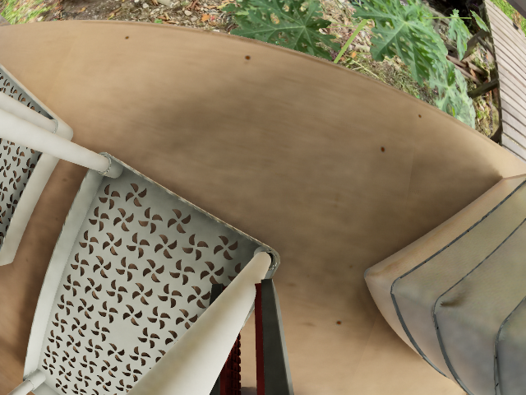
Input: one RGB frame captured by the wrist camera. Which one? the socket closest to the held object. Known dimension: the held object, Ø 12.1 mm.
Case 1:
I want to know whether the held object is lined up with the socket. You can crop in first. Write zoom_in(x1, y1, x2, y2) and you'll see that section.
zoom_in(200, 200, 300, 300)
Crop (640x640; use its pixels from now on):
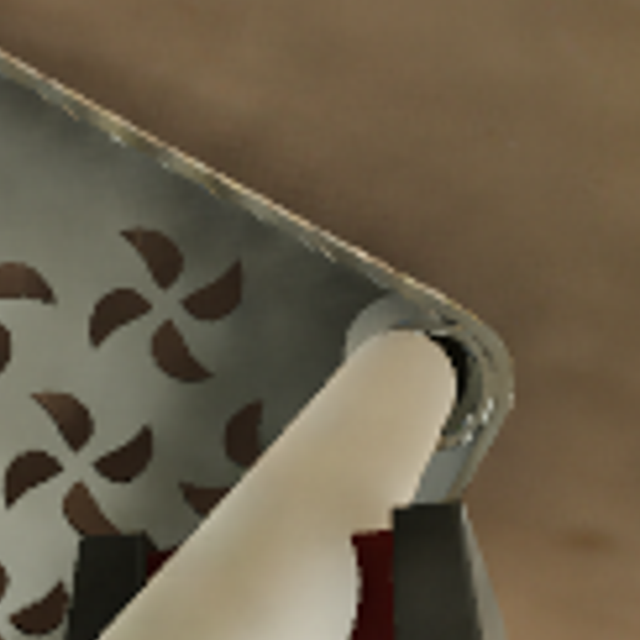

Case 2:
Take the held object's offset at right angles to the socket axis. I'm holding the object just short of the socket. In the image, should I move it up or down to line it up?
down

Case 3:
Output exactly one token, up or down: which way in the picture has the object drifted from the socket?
up

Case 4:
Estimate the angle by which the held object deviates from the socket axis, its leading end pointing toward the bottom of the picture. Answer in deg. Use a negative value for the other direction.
-0.4

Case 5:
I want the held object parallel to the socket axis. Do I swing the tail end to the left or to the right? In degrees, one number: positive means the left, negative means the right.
-11.5
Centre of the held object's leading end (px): (400, 384)
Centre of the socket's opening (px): (426, 386)
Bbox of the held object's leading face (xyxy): [345, 330, 456, 438]
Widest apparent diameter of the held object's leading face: 112 px
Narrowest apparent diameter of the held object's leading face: 108 px
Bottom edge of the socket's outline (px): (426, 439)
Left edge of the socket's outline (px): (372, 387)
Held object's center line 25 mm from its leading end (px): (370, 431)
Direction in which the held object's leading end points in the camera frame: [0.11, 0.05, 0.99]
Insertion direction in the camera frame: [-0.09, 0.06, 0.99]
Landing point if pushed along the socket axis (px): (393, 370)
